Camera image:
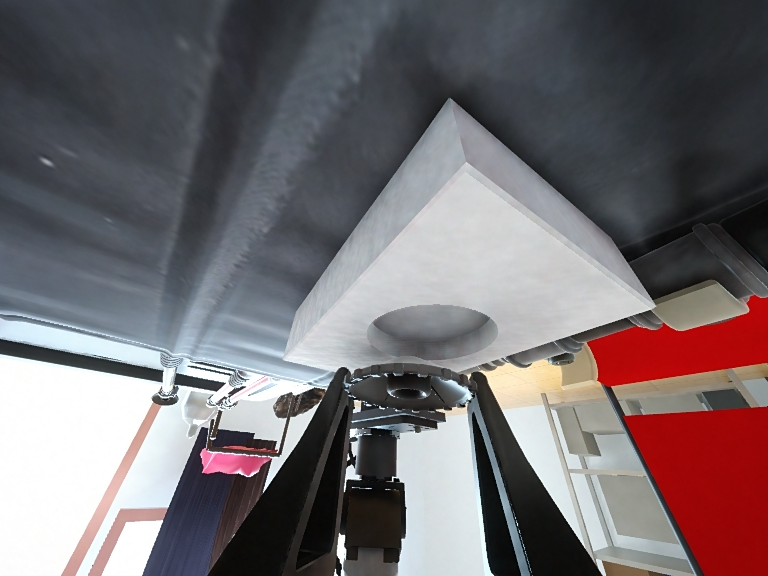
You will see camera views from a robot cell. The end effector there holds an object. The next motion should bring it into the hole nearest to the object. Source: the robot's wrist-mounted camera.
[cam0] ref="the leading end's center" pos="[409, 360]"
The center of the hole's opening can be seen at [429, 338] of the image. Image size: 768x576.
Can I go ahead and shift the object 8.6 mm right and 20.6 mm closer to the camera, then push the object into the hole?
Not yet. Swing the object's tail end 2° farther from the camera, pivoting on its leading end. Then make that move, and guide it straight in.

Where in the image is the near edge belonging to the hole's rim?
[431, 304]

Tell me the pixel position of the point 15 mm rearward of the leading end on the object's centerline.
[408, 396]

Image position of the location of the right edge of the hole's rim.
[496, 337]

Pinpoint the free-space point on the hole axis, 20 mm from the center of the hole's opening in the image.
[433, 395]

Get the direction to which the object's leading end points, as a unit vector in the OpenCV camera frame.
[0.07, -0.79, 0.61]

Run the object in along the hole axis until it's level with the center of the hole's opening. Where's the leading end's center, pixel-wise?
[409, 358]
